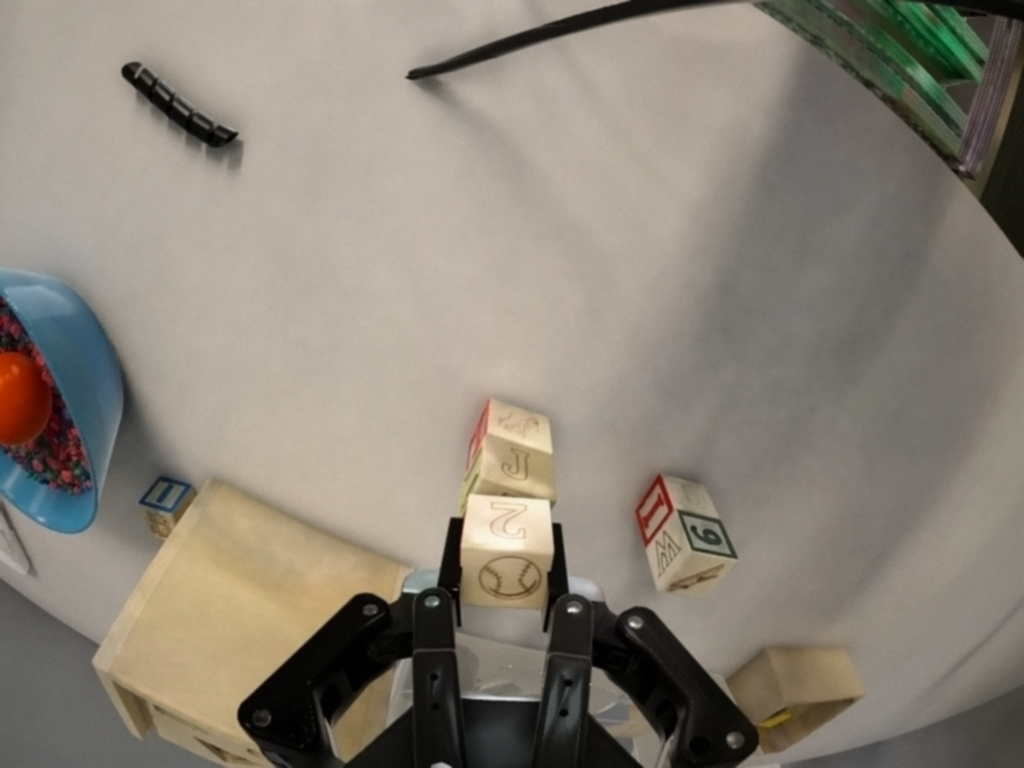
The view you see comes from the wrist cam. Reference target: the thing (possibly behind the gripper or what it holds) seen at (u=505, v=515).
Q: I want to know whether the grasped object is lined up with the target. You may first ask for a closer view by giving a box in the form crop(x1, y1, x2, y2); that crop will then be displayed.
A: crop(400, 430, 600, 630)
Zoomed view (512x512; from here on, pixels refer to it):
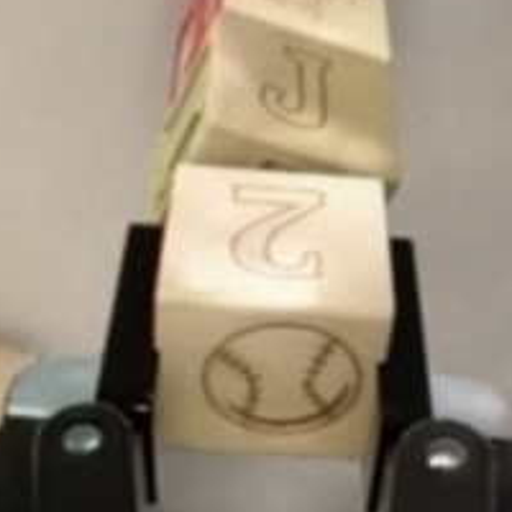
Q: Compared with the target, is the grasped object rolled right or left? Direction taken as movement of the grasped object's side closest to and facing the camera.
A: Left
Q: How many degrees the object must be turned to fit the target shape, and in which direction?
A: 18° clockwise
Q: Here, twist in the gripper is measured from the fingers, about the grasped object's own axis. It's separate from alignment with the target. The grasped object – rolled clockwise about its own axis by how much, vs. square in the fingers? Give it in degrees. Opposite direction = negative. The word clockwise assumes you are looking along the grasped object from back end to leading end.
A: 2
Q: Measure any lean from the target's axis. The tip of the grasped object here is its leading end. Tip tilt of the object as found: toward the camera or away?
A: As found, the tip is tilted 6° away from the camera.
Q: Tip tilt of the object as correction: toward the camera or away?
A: As correction, the tip should be tilted 6° toward the camera.
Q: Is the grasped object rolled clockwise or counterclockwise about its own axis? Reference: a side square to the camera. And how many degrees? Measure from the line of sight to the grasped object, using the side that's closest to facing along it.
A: 3° clockwise
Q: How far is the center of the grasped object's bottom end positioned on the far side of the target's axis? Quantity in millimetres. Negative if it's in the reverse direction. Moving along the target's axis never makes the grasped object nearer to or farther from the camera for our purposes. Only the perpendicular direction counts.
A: 2
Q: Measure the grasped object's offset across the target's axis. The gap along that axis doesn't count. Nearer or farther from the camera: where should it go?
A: nearer
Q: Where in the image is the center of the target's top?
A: [269, 219]
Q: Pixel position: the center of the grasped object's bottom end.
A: [272, 247]
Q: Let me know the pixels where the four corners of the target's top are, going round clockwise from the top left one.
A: [209, 118], [405, 181], [323, 306], [141, 252]
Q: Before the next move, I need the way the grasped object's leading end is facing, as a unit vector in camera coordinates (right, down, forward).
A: [0.01, -0.37, 0.93]
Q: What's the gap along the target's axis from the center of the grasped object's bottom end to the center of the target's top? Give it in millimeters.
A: 4 mm
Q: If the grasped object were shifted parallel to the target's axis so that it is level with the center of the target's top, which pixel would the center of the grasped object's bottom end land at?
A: [272, 229]
